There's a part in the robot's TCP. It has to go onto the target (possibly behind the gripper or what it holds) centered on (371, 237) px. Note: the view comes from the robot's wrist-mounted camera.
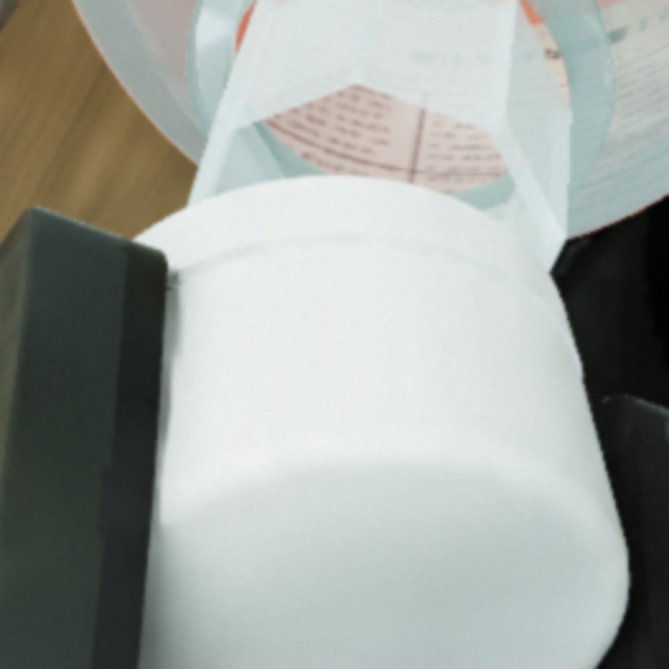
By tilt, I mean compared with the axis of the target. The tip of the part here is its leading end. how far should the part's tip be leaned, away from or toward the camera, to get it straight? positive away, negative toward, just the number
+3°

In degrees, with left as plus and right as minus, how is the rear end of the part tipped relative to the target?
-13°

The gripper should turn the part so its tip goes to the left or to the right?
So the tip goes to the right.

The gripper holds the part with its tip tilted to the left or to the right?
The tip is tilted to the left.

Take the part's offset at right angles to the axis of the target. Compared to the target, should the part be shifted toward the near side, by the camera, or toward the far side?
Toward the near side, 1.9 mm.

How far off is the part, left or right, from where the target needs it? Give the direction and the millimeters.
1.4 mm left
